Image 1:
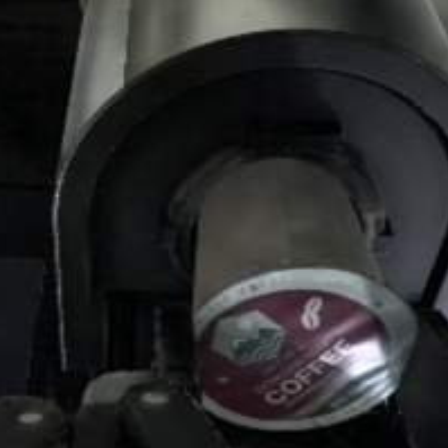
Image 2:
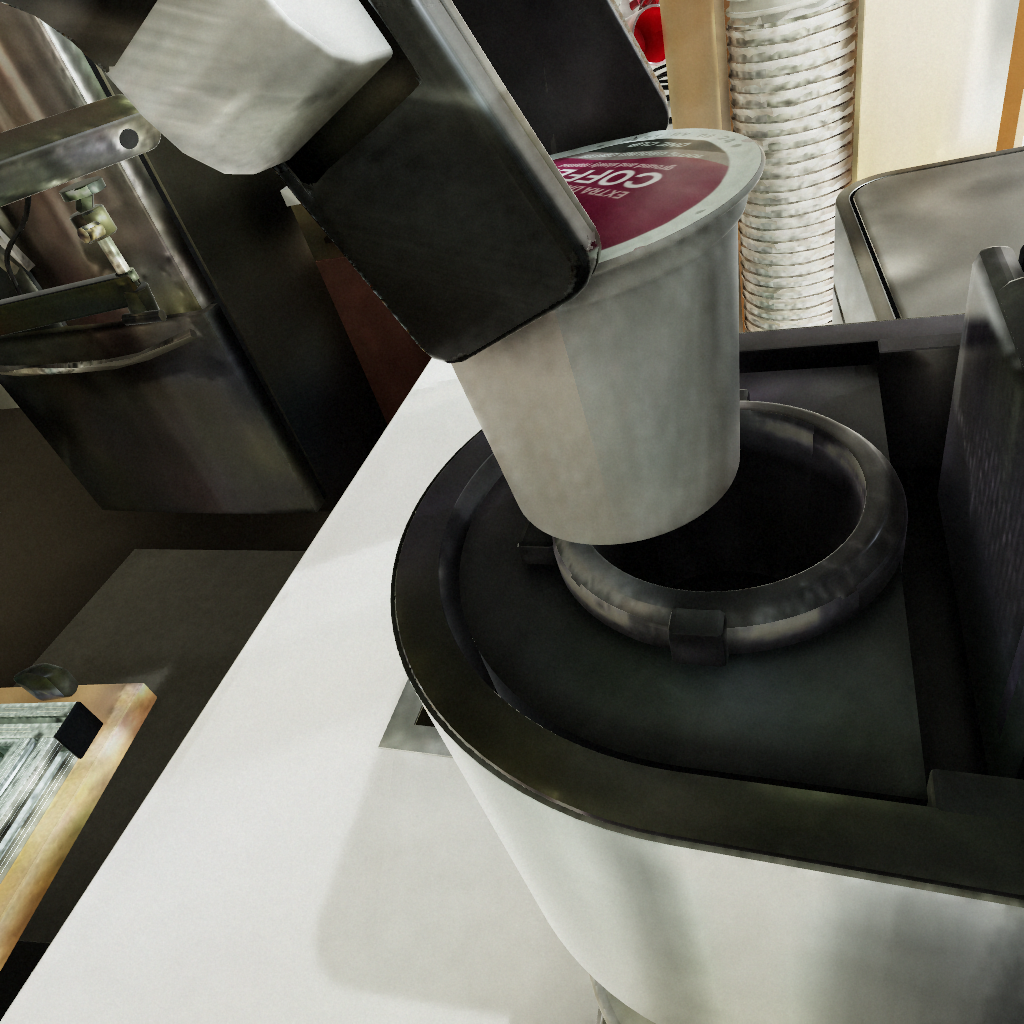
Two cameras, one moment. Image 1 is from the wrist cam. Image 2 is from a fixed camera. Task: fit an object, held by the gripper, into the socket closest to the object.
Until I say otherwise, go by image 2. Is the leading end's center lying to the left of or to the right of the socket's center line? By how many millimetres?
14.1 mm left

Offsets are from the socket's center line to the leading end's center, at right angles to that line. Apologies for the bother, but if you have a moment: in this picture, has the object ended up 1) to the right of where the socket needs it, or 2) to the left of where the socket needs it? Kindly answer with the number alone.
2

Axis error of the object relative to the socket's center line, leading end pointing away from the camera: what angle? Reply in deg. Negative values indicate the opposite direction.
-1

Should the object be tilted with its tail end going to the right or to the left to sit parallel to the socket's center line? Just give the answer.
Right
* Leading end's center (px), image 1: (274, 219)
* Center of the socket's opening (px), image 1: (275, 243)
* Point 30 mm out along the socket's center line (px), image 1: (287, 328)
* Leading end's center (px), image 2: (624, 470)
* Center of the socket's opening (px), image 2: (714, 487)
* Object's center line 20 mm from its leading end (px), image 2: (599, 366)
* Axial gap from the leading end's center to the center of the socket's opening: 6.7 mm
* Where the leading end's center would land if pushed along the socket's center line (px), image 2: (630, 500)
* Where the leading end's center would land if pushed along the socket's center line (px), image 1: (271, 201)

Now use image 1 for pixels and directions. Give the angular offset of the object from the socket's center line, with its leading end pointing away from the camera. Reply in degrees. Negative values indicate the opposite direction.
2

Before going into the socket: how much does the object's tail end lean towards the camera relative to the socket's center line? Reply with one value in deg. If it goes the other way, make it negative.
2

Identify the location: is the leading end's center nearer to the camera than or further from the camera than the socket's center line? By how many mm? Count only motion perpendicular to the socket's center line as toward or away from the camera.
14.1 mm nearer
